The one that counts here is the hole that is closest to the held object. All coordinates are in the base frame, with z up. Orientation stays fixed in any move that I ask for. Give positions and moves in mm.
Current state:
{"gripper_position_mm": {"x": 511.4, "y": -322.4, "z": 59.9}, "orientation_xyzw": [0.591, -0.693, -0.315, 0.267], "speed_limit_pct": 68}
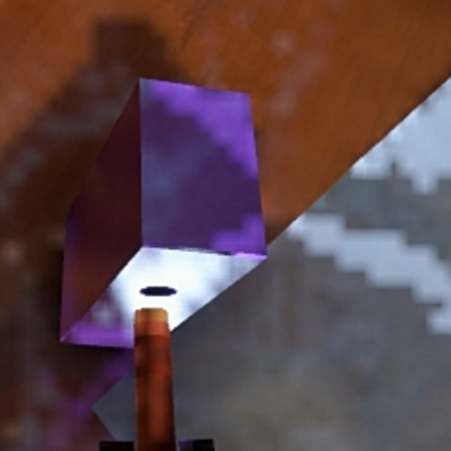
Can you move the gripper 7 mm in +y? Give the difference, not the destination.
{"x": 0.0, "y": 7.0, "z": 0.0}
